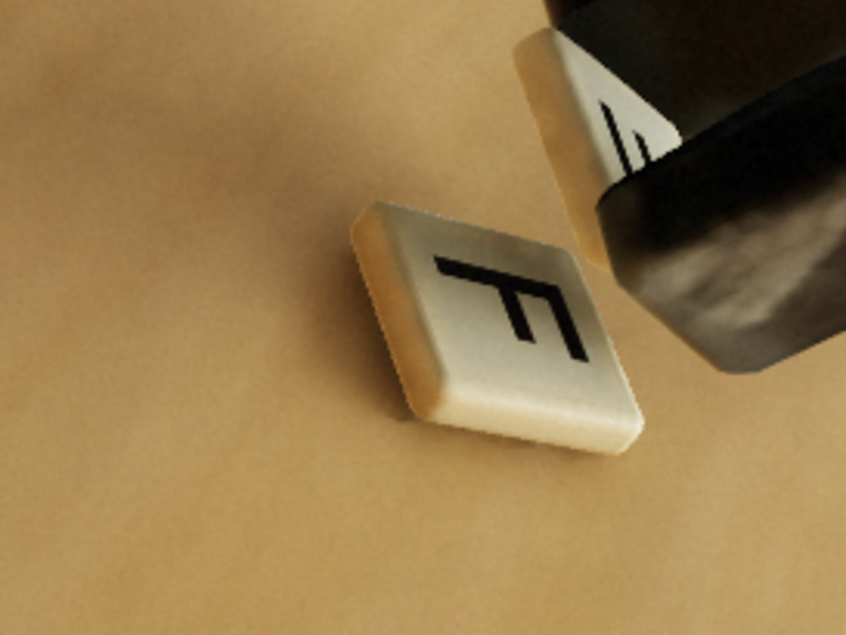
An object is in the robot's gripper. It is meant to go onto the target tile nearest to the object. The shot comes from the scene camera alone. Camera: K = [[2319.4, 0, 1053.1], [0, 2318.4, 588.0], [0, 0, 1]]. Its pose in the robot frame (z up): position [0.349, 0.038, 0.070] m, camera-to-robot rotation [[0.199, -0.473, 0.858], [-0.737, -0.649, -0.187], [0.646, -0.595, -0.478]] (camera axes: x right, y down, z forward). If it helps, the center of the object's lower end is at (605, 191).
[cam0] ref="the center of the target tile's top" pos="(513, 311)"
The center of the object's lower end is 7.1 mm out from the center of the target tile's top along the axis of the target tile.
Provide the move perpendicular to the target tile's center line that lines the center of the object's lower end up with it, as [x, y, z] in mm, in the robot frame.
[-9.9, -1.1, 0.0]
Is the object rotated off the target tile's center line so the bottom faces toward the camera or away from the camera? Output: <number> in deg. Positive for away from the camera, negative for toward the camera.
-9
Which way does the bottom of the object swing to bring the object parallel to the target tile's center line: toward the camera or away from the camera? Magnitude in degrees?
Away, 9 degrees
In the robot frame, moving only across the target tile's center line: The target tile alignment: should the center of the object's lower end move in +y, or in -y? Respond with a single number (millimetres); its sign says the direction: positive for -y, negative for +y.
+1.1
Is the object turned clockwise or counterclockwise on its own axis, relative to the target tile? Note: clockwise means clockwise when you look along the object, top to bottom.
Counterclockwise
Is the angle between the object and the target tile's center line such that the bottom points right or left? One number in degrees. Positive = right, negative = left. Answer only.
-20
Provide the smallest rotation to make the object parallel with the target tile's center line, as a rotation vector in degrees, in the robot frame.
[-19, -10, 0]
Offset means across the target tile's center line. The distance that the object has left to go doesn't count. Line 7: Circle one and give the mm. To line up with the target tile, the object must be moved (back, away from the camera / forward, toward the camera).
Forward, toward the camera, 10.0 mm
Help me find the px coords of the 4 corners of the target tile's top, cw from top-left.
(366, 188), (578, 245), (655, 430), (439, 387)
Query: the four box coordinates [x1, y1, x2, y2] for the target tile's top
[366, 188, 655, 430]
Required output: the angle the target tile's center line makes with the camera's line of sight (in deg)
57 degrees
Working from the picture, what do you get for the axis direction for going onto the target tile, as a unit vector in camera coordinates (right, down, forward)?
[-0.65, 0.60, 0.48]
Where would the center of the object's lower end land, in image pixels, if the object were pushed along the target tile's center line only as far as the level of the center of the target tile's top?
(553, 254)
